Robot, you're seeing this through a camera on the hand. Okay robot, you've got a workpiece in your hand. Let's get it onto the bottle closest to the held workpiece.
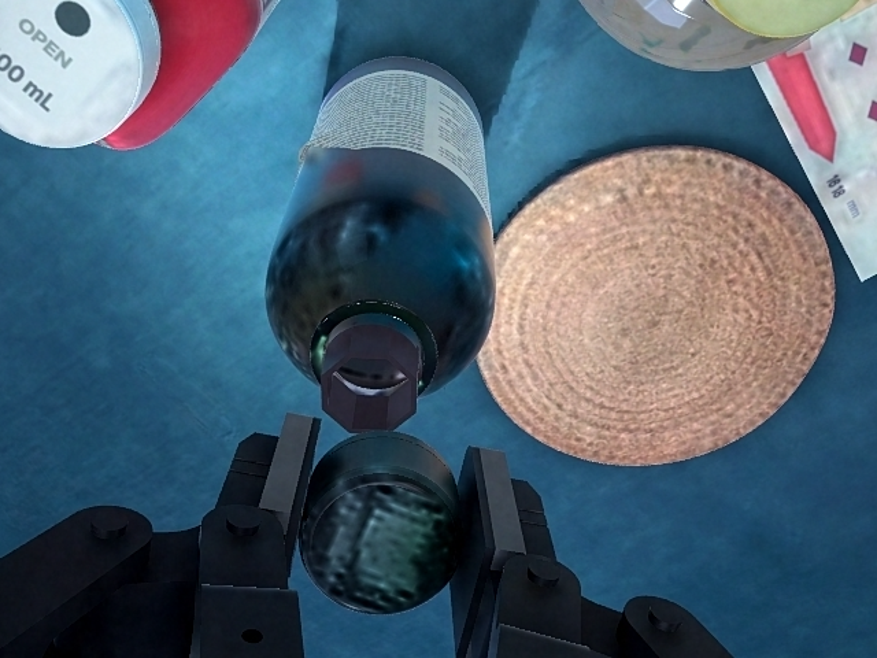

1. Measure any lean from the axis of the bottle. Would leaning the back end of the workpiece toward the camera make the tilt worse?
Yes
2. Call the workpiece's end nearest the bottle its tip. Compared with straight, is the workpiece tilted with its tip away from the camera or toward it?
It's tilted with its tip away from the camera.
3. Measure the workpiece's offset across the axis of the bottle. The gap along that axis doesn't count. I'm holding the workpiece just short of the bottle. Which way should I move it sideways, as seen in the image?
Left.
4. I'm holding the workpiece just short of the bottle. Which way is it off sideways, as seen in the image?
Right.
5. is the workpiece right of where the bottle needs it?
yes
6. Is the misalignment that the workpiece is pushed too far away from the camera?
No
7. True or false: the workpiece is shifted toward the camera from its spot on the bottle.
True
